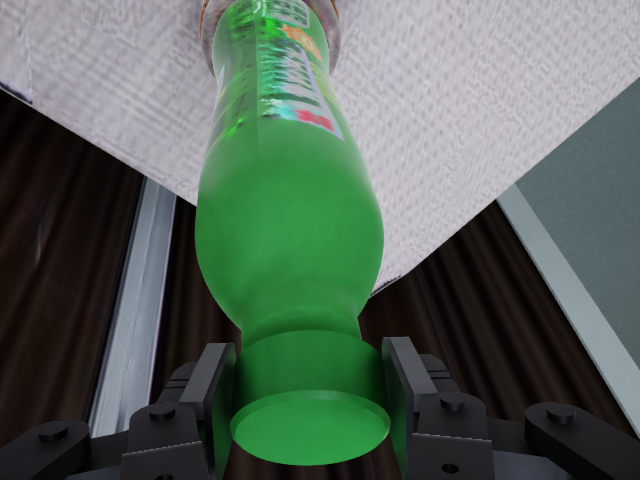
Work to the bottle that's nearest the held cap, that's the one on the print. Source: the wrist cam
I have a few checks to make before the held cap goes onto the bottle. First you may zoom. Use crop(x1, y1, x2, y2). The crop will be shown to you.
crop(190, 180, 450, 440)
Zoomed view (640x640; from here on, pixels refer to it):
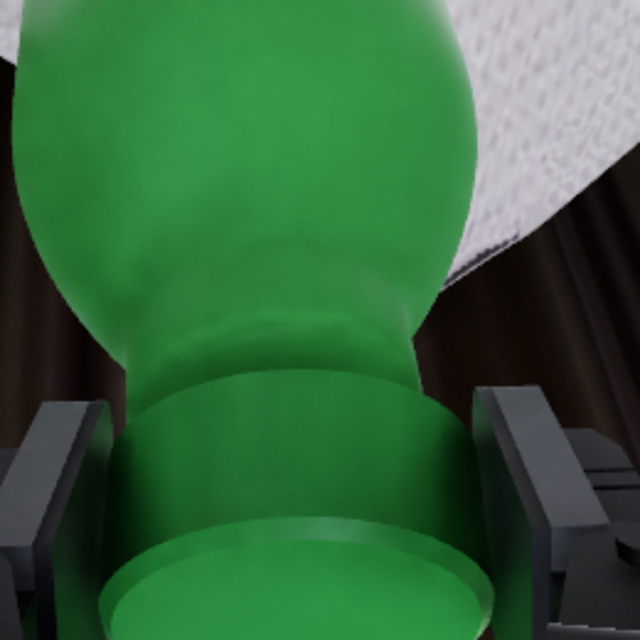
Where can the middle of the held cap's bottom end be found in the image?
(293, 473)
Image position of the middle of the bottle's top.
(277, 427)
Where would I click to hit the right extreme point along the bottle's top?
(423, 410)
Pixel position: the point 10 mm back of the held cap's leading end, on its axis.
(295, 559)
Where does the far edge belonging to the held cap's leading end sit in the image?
(304, 560)
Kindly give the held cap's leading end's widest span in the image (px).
369
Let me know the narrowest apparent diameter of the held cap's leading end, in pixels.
191
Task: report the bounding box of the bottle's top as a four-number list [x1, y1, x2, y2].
[130, 323, 421, 519]
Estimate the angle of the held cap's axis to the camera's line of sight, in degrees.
60
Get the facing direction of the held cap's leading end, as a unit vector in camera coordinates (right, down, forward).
[-0.03, -0.73, 0.68]
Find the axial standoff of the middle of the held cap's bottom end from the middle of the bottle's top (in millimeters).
8.2
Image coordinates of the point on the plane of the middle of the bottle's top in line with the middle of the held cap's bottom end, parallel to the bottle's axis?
(287, 416)
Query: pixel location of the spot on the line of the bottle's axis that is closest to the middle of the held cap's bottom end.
(283, 485)
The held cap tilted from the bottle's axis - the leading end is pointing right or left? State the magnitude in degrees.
5 degrees right
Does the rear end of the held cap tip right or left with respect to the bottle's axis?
Left
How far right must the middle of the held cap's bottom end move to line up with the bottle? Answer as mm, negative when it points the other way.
-1.2
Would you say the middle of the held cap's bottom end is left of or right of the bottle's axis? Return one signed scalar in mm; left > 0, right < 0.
-1.2
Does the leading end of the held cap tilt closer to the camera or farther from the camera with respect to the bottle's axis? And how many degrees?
9 degrees closer
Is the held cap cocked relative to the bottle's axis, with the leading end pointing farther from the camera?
No
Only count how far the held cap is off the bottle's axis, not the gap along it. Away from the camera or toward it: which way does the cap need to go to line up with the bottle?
away
